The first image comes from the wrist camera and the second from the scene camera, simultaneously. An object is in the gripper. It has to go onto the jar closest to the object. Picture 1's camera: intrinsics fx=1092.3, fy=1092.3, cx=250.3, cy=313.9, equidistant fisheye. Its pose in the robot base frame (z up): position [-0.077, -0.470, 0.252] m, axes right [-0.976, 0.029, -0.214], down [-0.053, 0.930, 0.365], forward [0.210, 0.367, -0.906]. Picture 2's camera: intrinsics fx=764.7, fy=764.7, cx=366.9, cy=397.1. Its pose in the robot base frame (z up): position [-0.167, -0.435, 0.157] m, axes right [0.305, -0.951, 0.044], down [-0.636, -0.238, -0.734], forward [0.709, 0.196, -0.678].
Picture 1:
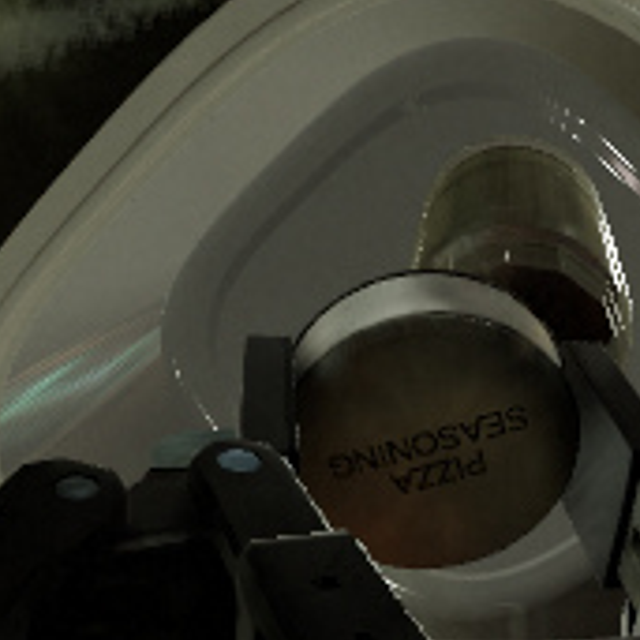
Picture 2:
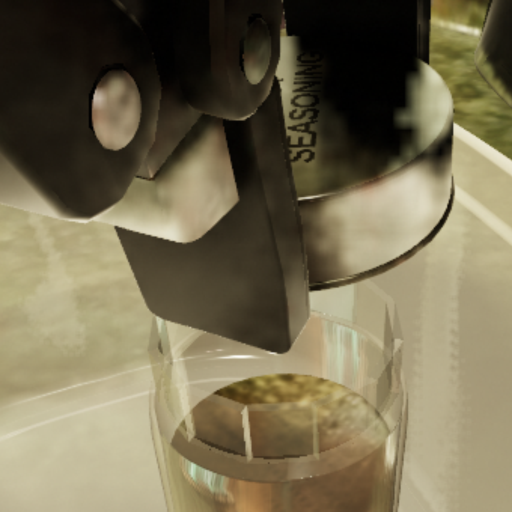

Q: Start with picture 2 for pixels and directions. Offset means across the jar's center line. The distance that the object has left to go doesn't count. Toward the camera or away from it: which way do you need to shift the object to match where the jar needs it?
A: Toward
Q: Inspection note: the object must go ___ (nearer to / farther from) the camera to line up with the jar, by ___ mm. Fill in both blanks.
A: Nearer to, 13.5 mm
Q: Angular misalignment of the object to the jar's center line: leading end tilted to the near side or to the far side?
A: far side
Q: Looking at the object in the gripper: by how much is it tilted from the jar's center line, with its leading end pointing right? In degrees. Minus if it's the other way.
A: +7
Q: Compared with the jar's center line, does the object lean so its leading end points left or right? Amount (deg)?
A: right, 7 degrees
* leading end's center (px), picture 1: (423, 401)
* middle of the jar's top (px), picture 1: (516, 365)
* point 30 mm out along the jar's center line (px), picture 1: (517, 453)
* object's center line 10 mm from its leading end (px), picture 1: (429, 435)
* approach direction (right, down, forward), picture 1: [0.21, -0.36, 0.91]
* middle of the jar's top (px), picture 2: (277, 322)
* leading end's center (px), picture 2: (304, 195)
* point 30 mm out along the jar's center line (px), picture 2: (268, 126)
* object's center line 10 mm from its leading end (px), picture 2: (296, 135)
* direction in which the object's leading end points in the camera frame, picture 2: [0.06, 0.64, 0.77]
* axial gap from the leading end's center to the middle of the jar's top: 13.5 mm
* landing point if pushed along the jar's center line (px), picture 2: (305, 271)
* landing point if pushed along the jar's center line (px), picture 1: (429, 365)
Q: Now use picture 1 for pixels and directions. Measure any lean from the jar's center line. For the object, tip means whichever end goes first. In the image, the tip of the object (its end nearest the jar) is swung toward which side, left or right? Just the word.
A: left
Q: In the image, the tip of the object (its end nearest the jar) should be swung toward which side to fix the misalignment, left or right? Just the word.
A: right
